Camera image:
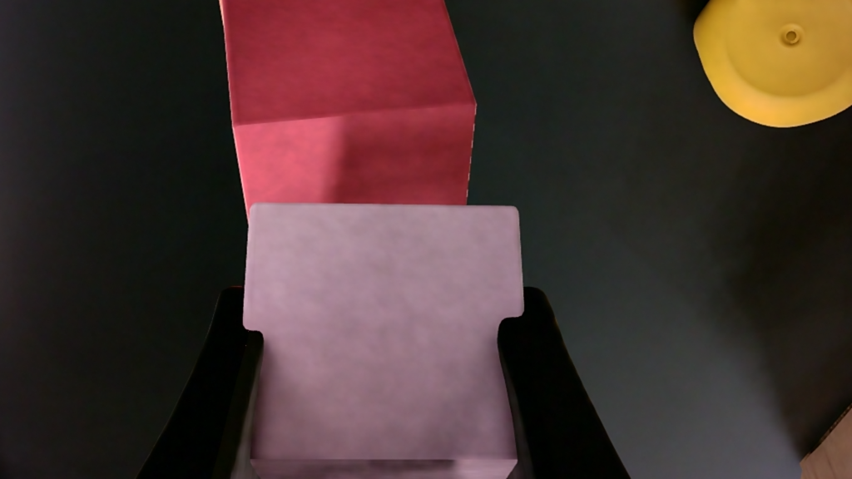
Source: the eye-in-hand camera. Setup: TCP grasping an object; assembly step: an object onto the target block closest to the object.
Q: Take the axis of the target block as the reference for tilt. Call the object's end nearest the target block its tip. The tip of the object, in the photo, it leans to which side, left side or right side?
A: right
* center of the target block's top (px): (359, 192)
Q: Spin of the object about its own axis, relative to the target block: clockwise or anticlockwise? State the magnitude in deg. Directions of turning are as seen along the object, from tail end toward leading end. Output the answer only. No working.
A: 0°
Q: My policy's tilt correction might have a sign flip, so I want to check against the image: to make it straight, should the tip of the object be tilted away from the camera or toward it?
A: The tip should be tilted away from the camera.
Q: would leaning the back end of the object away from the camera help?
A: no
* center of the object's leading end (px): (382, 254)
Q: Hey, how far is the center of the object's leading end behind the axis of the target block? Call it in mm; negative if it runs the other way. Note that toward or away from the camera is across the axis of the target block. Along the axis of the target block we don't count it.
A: -6.9
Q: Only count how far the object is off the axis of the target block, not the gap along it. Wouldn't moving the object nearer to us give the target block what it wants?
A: No
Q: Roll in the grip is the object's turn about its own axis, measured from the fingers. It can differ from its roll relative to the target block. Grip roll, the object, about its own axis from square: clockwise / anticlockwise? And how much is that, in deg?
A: clockwise, 1°
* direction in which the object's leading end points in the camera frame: [-0.02, -0.91, 0.41]
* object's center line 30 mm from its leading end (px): (381, 462)
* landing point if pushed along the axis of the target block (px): (364, 162)
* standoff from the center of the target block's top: 18.3 mm
